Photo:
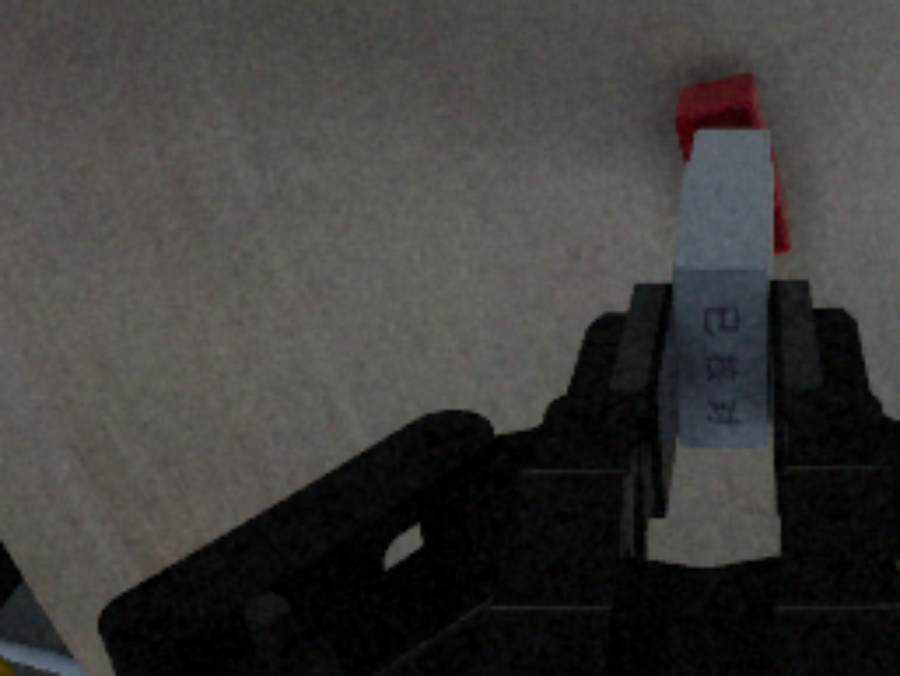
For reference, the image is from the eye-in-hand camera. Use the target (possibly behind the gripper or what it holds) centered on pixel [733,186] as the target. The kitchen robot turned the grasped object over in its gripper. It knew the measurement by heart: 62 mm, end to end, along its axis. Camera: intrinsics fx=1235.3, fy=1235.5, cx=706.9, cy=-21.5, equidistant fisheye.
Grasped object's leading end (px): (734, 208)
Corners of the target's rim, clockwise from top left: (677, 121), (748, 104), (786, 249), (718, 264)
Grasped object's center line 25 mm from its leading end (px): (730, 261)
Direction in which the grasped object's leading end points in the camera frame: [0.05, -0.22, 0.98]
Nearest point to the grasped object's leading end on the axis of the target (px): (730, 223)
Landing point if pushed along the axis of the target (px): (736, 172)

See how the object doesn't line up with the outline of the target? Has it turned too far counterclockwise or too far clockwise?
clockwise

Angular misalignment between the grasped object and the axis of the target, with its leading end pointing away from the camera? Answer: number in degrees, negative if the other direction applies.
0

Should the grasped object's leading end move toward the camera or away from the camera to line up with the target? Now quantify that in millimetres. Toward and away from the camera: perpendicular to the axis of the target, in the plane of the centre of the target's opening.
3.3 mm away

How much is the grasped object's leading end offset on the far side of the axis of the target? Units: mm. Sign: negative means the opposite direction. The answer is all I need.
-3.3

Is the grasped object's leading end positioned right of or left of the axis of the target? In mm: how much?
0.5 mm right
